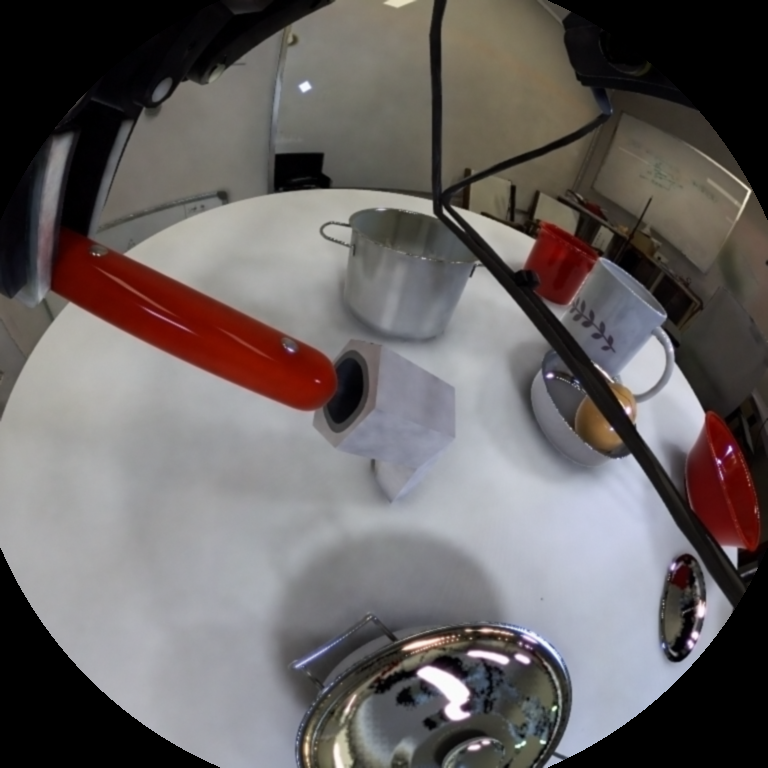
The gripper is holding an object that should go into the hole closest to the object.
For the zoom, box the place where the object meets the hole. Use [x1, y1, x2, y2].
[70, 180, 440, 550]
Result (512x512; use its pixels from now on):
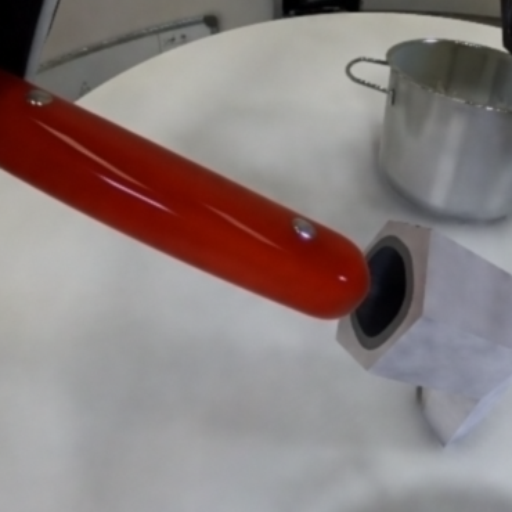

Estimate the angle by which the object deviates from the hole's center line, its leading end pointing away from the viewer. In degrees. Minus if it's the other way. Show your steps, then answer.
If it were straight, the object would be seen about 62° from end-on
It's seen about 62° from end-on
Its back end leans 62 - 62 = 0°
So: 0

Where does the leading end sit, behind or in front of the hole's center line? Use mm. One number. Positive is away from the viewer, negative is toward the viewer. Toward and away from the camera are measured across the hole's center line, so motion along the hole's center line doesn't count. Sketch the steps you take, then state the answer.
Leading end at x=363, y=289, hole at x=378, y=289
Gap along the axis ≈ 5.2 mm
Pushed straight in, it lands at x=384, y=298
Its miss has a component of 9.3 px toward the viewer
Scale that way ≈ 2.54 px/mm
Offset = 9.3 / 2.54 = 3.7 mm
So: -3.7

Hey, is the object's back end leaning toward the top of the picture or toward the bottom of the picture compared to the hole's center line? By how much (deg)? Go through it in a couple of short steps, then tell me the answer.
Leading end at x=363, y=289
50 mm back along its center line: x=111, y=177
If it were straight, that would be at x=109, y=181
The difference has a component of 4.0 px toward the top of the picture
At about 6.51 px/mm, that's 4.0 / 6.51 = 0.6 mm
Its back end leans asin(0.6 / 50) = 1° that way, so its leading end points toward the bottom of the picture
So: up, 1°

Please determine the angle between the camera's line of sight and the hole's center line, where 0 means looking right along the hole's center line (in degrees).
60°

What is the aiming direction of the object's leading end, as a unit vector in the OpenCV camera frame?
[0.72, 0.35, 0.60]

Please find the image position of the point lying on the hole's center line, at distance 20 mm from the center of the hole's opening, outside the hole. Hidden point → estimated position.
x=292, y=253

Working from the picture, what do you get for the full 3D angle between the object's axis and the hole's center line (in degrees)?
1°
